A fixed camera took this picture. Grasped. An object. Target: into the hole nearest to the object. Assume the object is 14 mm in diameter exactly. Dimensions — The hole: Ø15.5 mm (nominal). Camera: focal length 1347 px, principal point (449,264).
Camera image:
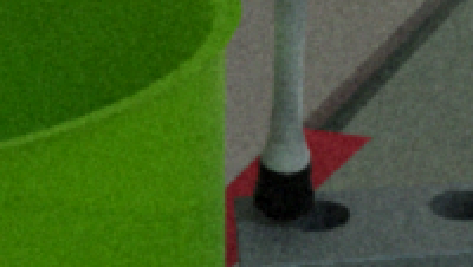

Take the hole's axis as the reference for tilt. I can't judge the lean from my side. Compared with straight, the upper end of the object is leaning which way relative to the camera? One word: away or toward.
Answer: toward
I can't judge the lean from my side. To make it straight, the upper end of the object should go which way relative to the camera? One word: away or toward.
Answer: away
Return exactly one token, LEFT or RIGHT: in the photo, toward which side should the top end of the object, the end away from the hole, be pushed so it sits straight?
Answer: LEFT
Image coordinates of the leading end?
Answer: (283,202)
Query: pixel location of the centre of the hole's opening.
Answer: (316,215)
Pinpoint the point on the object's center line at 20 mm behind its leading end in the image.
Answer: (286,132)
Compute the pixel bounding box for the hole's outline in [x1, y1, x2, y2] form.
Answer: [282, 200, 350, 231]
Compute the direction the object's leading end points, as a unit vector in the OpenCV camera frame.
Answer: [-0.11, 0.73, 0.68]
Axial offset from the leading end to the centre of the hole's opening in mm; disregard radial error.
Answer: 3.0 mm
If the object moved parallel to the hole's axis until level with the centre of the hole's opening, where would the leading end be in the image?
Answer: (284,214)
